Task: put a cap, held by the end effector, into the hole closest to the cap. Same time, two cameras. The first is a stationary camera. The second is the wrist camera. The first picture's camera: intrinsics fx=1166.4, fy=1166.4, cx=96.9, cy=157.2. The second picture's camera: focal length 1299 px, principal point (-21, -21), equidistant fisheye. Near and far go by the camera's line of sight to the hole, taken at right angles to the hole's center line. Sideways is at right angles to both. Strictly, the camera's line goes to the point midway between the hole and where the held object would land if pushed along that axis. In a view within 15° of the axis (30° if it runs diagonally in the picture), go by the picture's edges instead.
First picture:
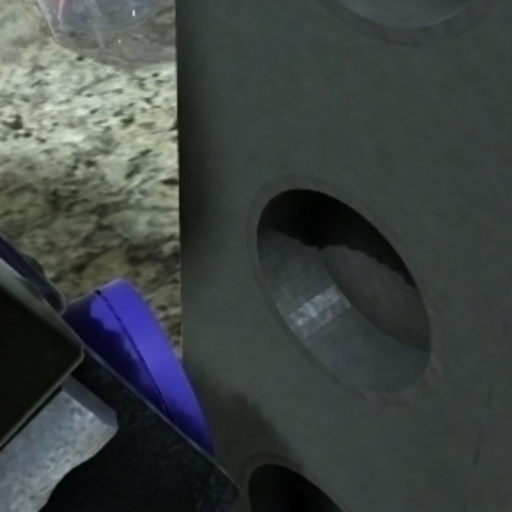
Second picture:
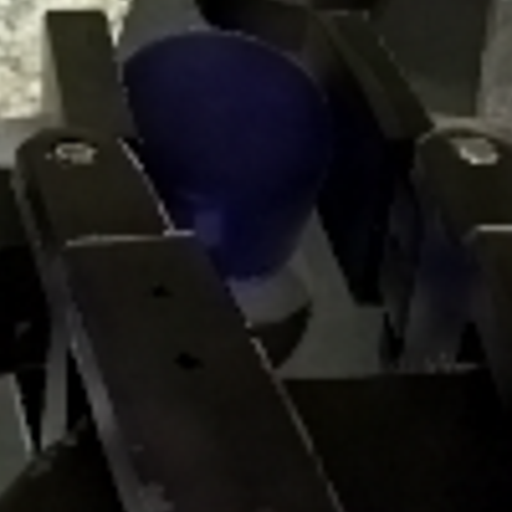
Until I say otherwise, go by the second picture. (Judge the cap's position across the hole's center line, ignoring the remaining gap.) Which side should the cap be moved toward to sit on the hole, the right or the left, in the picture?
left

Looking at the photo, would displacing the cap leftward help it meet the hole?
Yes

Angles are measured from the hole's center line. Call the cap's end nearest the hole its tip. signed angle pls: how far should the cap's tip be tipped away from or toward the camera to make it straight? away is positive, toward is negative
+2°

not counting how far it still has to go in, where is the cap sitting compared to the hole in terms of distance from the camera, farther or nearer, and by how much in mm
nearer, 3 mm

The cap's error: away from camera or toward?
Toward the camera.

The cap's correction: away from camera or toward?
Away from the camera.

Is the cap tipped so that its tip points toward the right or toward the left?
Its tip points toward the left.
